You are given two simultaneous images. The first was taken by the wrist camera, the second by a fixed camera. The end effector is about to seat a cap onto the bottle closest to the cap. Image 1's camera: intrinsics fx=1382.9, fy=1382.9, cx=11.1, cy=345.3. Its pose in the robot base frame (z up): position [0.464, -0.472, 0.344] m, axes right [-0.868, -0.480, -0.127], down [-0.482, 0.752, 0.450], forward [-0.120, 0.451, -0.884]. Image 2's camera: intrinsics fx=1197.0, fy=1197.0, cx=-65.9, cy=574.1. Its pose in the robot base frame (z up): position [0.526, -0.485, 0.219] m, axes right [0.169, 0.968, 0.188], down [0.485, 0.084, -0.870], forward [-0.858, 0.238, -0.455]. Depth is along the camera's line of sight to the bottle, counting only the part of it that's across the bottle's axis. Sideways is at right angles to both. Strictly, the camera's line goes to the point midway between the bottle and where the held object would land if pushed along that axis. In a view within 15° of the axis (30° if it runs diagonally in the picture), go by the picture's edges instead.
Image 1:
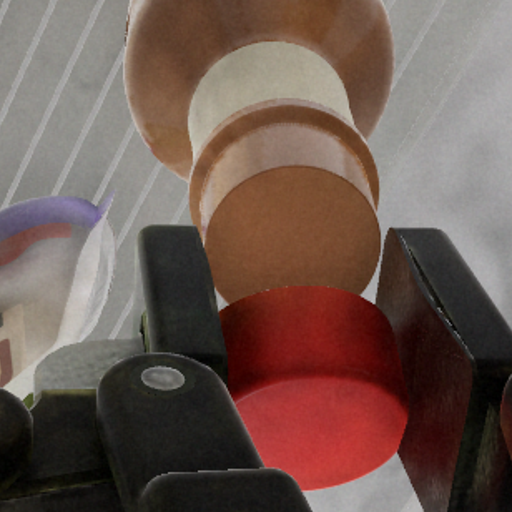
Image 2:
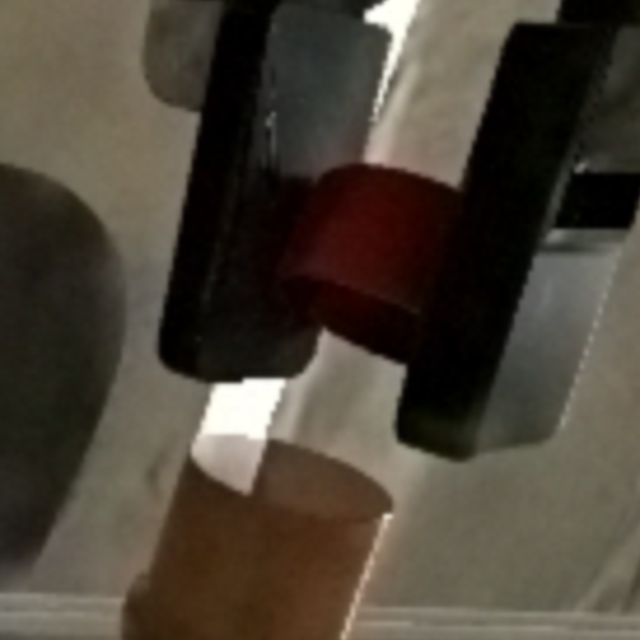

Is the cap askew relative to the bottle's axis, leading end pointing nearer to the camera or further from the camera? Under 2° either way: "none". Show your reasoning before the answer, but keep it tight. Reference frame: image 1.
Leading end at (290, 352)
10 mm back along its center line: (298, 420)
If it were straight, that would be at (294, 392)
The difference has a component of 32.7 px further from the camera
At about 7.61 px/mm, that's 32.7 / 7.61 = 4.3 mm
Its back end leans asin(4.3 / 10) = 25° that way, so its leading end points nearer to the camera
So: Nearer

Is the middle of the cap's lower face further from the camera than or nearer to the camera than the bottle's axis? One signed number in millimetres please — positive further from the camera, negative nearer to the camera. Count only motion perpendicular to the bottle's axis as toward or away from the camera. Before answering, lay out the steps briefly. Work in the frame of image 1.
Image 1: leading end at (290, 352), bottle at (291, 248)
Image 2: leading end at (380, 328), bottle at (290, 474)
Let g be the gap along the axis, d the offset away from image 1's camera, and s the offset to the right in image 1
s ≈ -1.7 mm
In image 1 it looks 12.4 mm out along the axis: 0.39 g + 0.92 d + 0.01 s = 12.4
In image 2 it looks 17.1 mm out along the axis: 0.95 g + 0.3 d + 0.1 s = 17.1
Solving: g = 16.1 mm, d = 6.7 mm
So: 6.7

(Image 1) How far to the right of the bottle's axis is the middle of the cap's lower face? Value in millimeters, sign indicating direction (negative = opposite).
-1.7
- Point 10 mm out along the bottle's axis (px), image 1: (295, 280)
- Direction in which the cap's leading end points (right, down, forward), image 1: [0.03, -0.79, 0.62]
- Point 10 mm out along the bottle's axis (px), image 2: (321, 387)
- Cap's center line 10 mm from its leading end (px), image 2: (426, 241)
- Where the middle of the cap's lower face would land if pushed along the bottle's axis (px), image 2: (328, 469)
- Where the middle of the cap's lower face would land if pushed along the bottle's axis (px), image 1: (283, 296)
